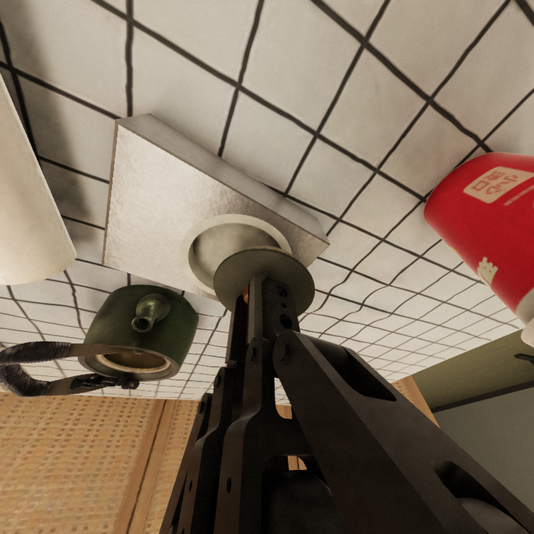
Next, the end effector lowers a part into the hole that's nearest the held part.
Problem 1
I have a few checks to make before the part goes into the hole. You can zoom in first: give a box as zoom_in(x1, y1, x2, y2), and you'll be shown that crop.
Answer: zoom_in(110, 130, 390, 410)
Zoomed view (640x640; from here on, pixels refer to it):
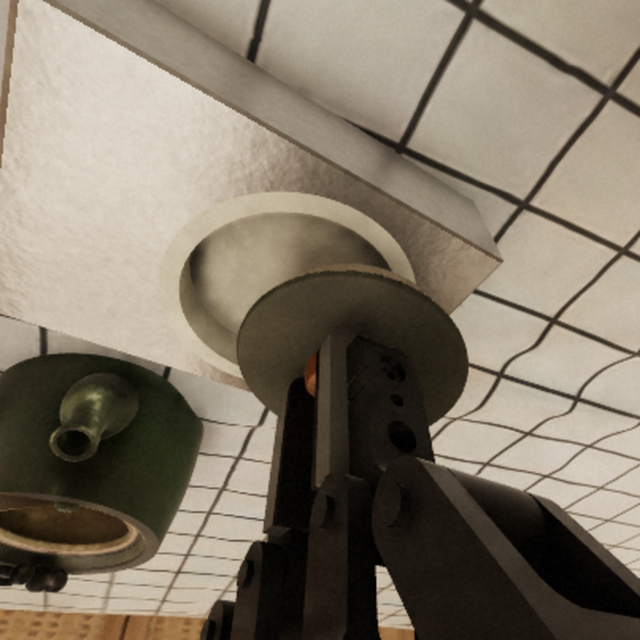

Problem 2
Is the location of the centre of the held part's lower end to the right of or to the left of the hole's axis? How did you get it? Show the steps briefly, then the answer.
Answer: Leading end at (355, 340), hole at (291, 308)
Gap along the axis ≈ 8.5 mm
Pushed straight in, it lands at (353, 319)
Its miss has a component of 62.3 px to the right
Scale that way ≈ 3.42 px/mm
Offset = 62.3 / 3.42 = 18.2 mm
Answer: Right

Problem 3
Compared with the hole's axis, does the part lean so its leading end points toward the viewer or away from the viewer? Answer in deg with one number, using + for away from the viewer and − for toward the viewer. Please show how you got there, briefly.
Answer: Leading end at (355, 340)
10 mm back along its center line: (351, 364)
If it were straight, that would be at (356, 367)
The difference has a component of 1.7 px toward the viewer
At about 2.48 px/mm, that's 1.7 / 2.48 = 0.7 mm
Its back end leans asin(0.7 / 10) = 4° that way, so its leading end points away from the viewer
Answer: 4

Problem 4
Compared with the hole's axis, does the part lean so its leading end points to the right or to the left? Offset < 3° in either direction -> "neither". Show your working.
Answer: Leading end at (355, 340)
10 mm back along its center line: (351, 364)
If it were straight, that would be at (356, 367)
The difference has a component of 5.9 px to the left
At about 3.74 px/mm, that's 5.9 / 3.74 = 1.6 mm
Its back end leans asin(1.6 / 10) = 9° that way, so its leading end points to the right
Answer: Right

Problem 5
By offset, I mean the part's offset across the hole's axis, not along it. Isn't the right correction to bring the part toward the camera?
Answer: Yes
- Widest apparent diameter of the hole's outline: 220 px
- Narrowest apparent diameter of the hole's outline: 164 px
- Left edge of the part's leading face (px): (265, 330)
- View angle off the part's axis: 42°
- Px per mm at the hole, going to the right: 3.5
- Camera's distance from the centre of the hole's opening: 12.8 cm
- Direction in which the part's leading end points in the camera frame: [0.10, -0.61, 0.79]
